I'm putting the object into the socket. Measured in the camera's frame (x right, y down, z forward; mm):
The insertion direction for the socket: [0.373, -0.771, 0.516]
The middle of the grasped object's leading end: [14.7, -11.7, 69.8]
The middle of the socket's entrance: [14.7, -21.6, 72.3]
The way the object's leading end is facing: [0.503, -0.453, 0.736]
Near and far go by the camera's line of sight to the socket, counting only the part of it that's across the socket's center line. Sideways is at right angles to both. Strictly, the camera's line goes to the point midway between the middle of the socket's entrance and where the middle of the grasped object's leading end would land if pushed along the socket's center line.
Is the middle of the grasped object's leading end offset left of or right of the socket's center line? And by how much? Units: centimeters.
Right, 0.40 cm
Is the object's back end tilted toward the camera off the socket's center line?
Yes
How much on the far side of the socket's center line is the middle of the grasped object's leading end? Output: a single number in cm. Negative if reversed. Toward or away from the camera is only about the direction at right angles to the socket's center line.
0.29
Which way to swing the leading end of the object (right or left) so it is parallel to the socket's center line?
Left
